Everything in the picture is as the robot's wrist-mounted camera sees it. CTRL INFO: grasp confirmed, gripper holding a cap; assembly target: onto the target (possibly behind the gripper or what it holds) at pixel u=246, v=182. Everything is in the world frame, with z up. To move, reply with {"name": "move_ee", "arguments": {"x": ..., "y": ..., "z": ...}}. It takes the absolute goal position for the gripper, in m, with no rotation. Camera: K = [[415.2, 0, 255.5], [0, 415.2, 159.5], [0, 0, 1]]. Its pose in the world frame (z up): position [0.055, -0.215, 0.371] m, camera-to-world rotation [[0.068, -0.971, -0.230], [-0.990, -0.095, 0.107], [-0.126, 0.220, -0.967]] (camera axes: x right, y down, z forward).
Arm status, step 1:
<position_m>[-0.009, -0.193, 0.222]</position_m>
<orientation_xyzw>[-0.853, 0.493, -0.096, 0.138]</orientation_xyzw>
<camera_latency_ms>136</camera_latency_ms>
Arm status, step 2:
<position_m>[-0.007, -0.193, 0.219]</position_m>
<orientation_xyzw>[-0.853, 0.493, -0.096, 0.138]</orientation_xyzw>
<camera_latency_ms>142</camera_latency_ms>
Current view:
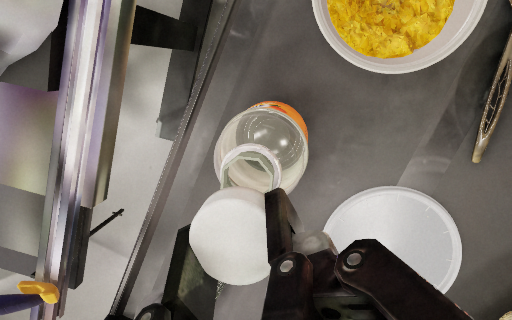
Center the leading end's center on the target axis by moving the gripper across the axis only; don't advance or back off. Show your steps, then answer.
Now at [-0.007, -0.193, 0.219]
Move by [0.001, 0.007, 0.000]
x: -0.007 + 0.001 = -0.006
y: -0.193 + 0.007 = -0.186
z: 0.219 + 0.000 = 0.219
So: {"name": "move_ee", "arguments": {"x": -0.006, "y": -0.186, "z": 0.219}}

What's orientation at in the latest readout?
[-0.853, 0.493, -0.096, 0.138]

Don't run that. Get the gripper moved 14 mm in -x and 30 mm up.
{"name": "move_ee", "arguments": {"x": -0.021, "y": -0.193, "z": 0.249}}

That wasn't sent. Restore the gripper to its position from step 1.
{"name": "move_ee", "arguments": {"x": -0.009, "y": -0.193, "z": 0.222}}
